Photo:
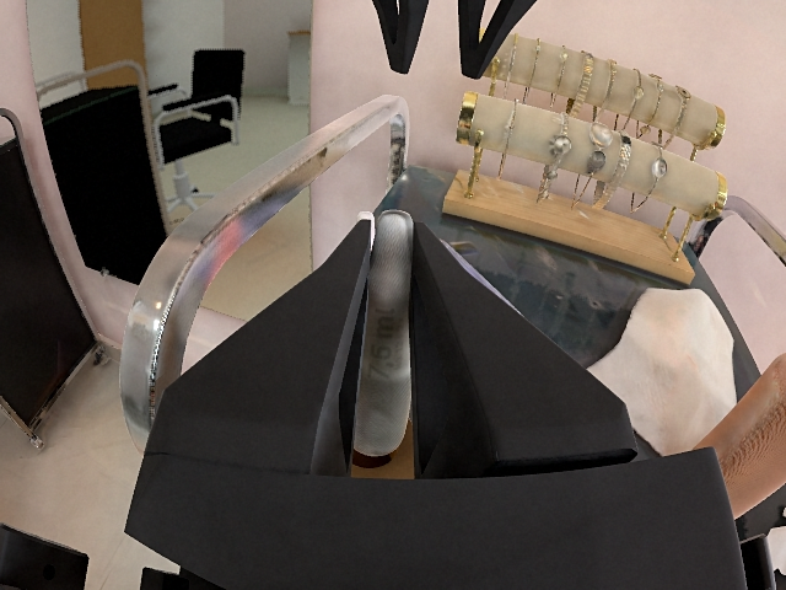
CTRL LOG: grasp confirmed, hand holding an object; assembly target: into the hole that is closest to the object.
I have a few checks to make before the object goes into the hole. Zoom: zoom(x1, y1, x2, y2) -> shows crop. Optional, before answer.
zoom(200, 240, 470, 510)
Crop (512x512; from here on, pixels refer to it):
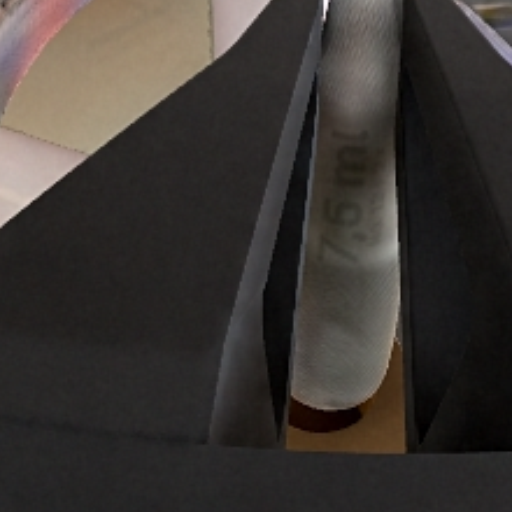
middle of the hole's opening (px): [319, 381]
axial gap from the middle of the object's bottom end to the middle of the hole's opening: 5.0 mm
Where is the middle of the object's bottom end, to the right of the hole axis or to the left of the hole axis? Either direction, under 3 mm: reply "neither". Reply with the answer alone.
neither
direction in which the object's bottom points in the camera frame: [-0.09, 0.85, 0.53]
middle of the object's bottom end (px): [329, 372]
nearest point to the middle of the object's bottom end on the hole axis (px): [320, 369]
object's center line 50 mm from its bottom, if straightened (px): [346, 208]
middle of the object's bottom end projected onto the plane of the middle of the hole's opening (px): [328, 384]
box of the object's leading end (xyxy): [278, 334, 381, 414]
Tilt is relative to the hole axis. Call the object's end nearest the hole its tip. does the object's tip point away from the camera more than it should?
no
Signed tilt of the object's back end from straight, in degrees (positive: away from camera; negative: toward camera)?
+8°
